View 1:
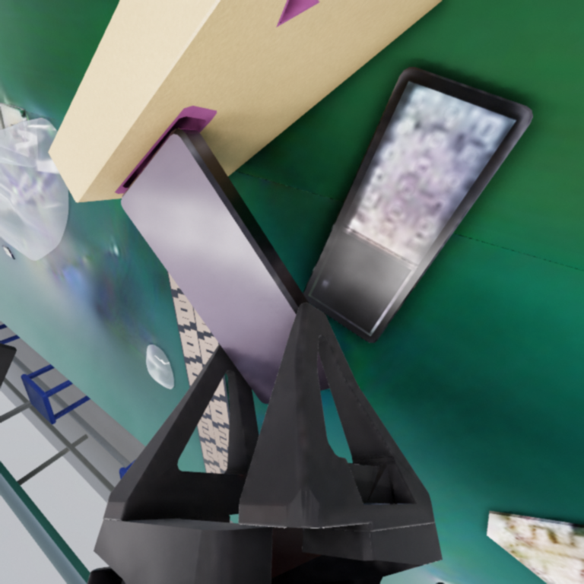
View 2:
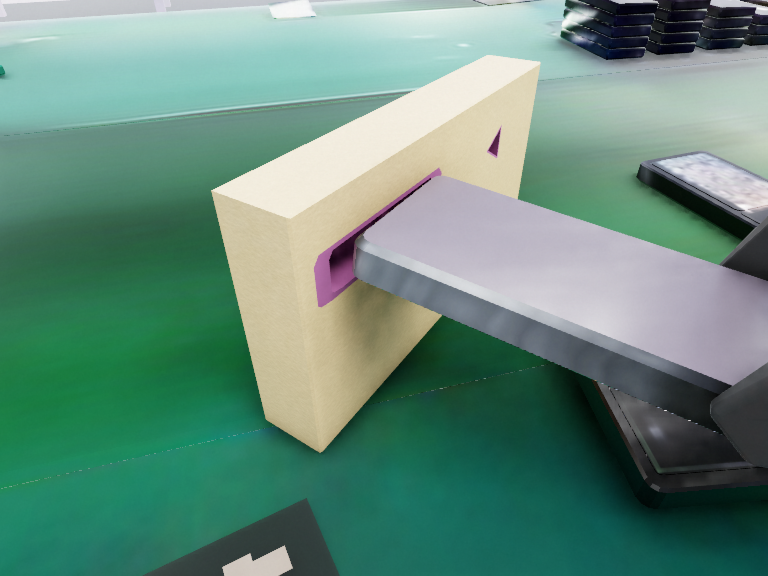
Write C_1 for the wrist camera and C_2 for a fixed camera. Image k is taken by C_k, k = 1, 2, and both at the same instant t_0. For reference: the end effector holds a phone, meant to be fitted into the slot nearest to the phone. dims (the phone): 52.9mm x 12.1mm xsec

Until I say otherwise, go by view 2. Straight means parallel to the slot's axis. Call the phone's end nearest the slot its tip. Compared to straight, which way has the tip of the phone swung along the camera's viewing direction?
Toward the camera
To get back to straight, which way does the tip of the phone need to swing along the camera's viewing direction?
Away from the camera
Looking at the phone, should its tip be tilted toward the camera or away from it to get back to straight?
away
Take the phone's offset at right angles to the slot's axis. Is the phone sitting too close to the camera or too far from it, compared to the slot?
Too close
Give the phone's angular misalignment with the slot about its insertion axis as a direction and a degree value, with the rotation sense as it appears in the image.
clockwise 4 deg
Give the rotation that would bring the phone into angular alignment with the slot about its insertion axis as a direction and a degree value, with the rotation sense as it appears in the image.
anticlockwise 4 deg
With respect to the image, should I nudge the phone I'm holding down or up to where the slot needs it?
down
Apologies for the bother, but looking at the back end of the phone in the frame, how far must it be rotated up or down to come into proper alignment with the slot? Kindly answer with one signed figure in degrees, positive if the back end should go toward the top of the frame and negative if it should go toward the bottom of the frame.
+2°
